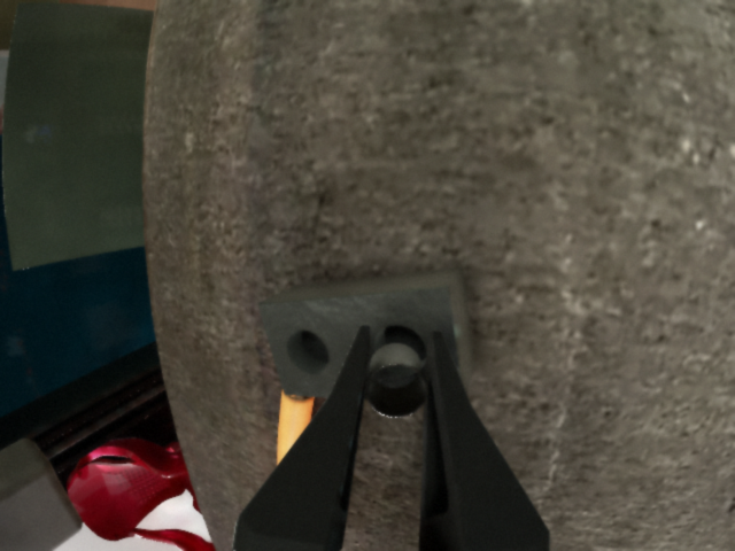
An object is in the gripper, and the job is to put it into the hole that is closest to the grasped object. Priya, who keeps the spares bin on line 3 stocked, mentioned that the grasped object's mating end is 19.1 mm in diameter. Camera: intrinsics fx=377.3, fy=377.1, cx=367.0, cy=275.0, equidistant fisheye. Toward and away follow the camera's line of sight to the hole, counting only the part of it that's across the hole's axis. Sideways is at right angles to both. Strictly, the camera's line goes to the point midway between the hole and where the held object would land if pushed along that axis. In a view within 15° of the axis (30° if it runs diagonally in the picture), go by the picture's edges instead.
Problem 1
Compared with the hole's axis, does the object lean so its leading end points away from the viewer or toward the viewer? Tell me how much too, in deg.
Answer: away, 15°
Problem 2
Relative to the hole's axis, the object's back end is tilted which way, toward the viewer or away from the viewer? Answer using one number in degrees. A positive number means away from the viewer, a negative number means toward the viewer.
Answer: -15
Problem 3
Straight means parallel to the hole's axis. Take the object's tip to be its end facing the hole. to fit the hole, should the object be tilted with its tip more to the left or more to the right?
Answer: right
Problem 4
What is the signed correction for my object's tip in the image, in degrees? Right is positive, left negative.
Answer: 15°
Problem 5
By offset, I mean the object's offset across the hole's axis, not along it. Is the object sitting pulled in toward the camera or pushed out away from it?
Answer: Pushed out away from the camera, 4.3 mm.
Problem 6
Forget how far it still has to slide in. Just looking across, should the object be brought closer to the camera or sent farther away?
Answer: closer
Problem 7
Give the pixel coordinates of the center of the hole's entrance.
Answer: (399, 351)
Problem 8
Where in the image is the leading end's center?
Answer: (395, 366)
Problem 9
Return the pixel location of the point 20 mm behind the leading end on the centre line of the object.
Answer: (397, 391)
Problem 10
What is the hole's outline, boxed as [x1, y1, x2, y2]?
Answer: [373, 325, 426, 375]
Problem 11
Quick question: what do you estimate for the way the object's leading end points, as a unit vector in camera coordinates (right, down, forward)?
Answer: [0.04, -0.17, 0.98]
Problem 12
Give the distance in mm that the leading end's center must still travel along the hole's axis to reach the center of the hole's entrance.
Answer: 3.8 mm
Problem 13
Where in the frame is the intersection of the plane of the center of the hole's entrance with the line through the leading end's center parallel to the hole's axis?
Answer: (398, 362)
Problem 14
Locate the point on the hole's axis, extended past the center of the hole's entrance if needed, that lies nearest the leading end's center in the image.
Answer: (396, 355)
